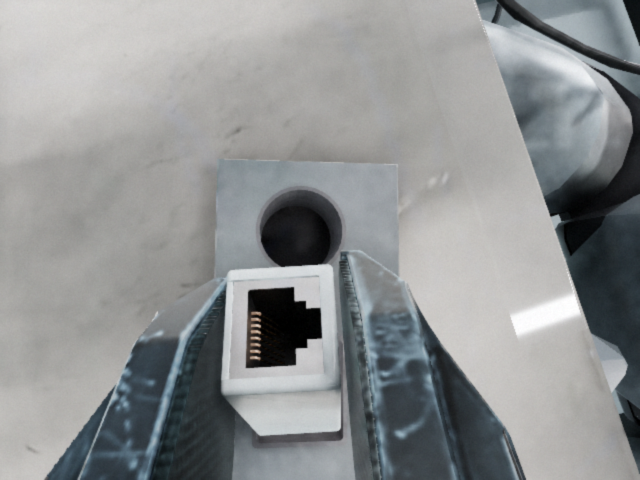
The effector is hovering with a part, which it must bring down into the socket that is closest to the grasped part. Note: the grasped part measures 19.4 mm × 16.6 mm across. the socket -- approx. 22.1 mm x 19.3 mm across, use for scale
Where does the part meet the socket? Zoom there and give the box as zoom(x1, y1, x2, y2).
zoom(180, 220, 440, 480)
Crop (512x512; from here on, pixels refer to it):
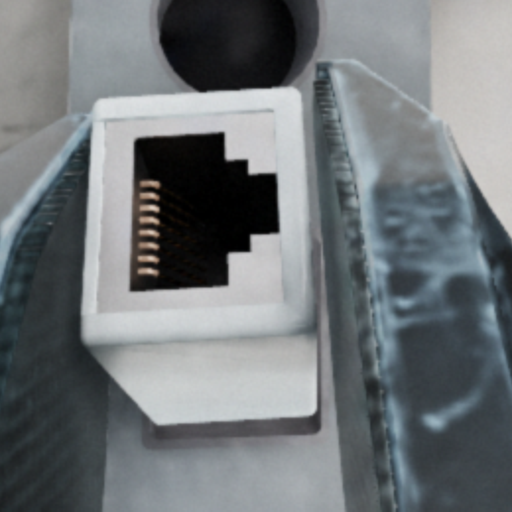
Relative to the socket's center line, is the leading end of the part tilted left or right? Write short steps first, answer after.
Leading end at (232, 324)
30 mm back along its center line: (203, 227)
If it were straight, that would be at (258, 405)
The difference has a component of 53.0 px left
At about 13.1 px/mm, that's 53.0 / 13.1 = 4.0 mm
Its tail end leans asin(4.0 / 30) = 8° that way, so its leading end points right
Final answer: Right
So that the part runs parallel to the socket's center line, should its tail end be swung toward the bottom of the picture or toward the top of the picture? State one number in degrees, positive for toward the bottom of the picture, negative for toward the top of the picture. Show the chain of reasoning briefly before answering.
Leading end at (232, 324)
30 mm back along its center line: (203, 227)
If it were straight, that would be at (258, 405)
The difference has a component of 170.8 px toward the top of the picture
At about 13.45 px/mm, that's 170.8 / 13.45 = 12.7 mm
Its tail end leans asin(12.7 / 30) = 25° that way, so its leading end points toward the bottom of the picture
Final answer: 25
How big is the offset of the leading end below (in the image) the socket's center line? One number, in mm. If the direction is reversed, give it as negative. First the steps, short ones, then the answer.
Leading end at (232, 324), socket at (237, 336)
Gap along the axis ≈ 7.2 mm
Pushed straight in, it lands at (228, 311)
Its miss has a component of 25.0 px toward the top of the picture
Scale that way ≈ 9.02 px/mm
Offset = 25.0 / 9.02 = 2.8 mm
Final answer: -2.8
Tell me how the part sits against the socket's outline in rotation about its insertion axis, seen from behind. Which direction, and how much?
Counterclockwise, 2 degrees
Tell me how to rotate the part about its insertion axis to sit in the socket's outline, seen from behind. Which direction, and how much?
Clockwise, 2 degrees
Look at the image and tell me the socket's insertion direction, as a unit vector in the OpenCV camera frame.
[-0.11, 0.11, 0.99]
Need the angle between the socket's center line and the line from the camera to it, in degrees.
12°
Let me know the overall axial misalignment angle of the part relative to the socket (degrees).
26°
